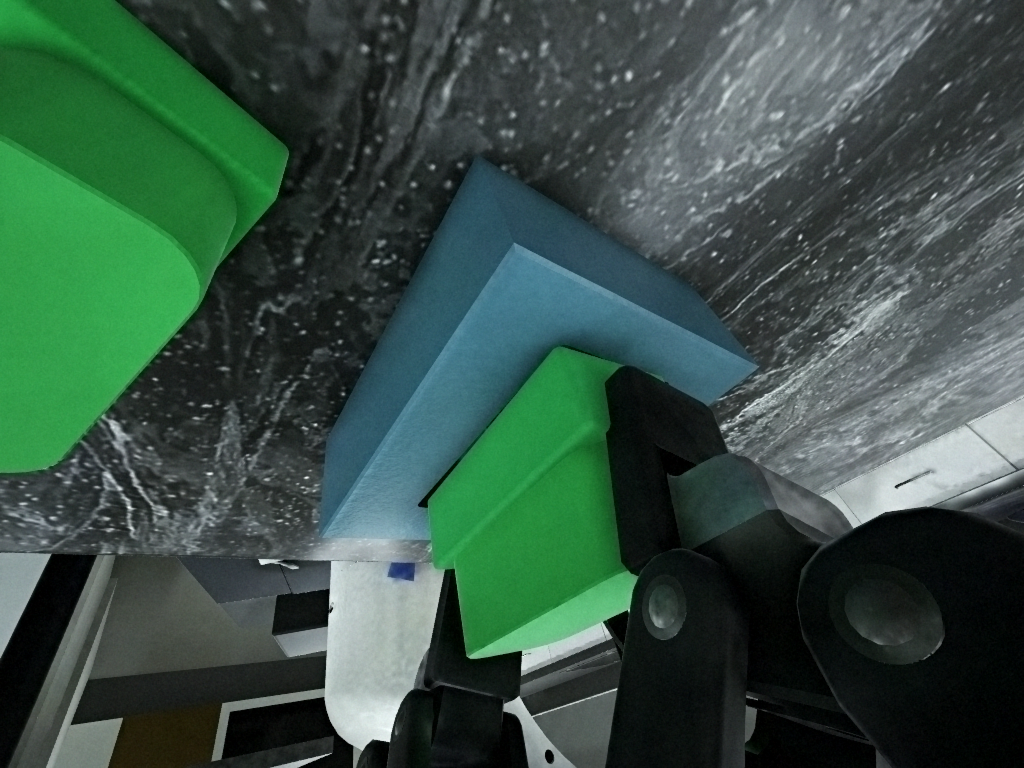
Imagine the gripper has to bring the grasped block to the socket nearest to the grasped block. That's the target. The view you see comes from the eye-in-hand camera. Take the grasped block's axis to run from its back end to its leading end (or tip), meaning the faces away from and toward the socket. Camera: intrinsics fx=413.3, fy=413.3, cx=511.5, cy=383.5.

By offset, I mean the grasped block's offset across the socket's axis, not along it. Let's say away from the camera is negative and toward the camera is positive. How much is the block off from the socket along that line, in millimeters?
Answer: +3.8 mm
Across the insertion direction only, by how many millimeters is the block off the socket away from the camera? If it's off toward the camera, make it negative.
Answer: -3.8 mm
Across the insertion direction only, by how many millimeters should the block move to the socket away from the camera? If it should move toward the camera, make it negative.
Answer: +3.8 mm
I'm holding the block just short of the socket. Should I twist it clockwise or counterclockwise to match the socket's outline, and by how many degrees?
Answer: Clockwise, 3 degrees.
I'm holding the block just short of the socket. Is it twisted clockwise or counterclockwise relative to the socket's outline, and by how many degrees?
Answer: Counterclockwise, 3 degrees.
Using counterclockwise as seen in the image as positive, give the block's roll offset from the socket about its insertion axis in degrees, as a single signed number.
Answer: 3
